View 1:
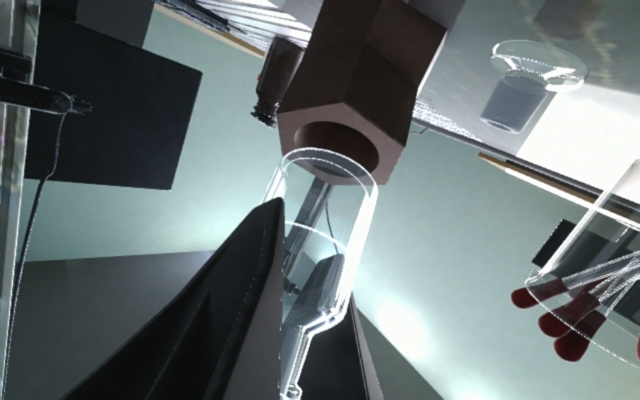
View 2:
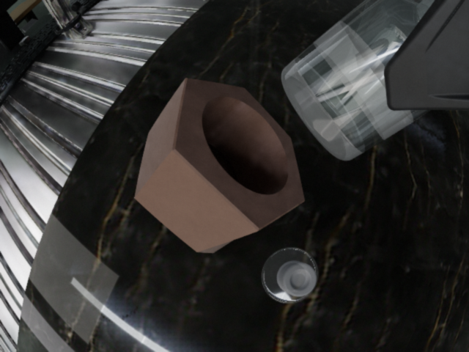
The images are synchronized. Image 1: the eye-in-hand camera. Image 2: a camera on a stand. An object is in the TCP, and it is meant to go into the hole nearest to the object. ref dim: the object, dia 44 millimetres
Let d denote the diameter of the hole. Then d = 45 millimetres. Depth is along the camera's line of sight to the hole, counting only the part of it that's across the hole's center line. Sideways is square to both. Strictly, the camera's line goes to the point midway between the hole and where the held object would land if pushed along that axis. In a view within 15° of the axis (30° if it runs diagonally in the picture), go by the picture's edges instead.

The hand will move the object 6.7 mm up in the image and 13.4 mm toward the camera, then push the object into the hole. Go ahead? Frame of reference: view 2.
Yes. It's already straight, so go ahead.
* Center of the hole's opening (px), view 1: (335, 152)
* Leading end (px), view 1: (329, 177)
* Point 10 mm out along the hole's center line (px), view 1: (330, 168)
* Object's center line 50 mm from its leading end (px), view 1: (287, 290)
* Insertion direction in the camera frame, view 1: [0.29, -0.86, 0.42]
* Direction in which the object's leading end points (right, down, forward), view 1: [0.31, -0.85, 0.42]
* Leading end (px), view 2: (316, 114)
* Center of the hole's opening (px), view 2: (250, 141)
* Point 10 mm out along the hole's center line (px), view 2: (268, 127)
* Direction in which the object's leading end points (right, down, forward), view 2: [-0.62, 0.44, 0.65]
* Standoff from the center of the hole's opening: 23.9 mm
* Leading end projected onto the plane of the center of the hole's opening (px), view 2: (273, 144)
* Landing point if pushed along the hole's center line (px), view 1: (343, 135)

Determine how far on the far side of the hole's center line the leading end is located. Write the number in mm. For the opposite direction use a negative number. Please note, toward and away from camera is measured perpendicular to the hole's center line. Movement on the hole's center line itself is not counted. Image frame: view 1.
-14.9
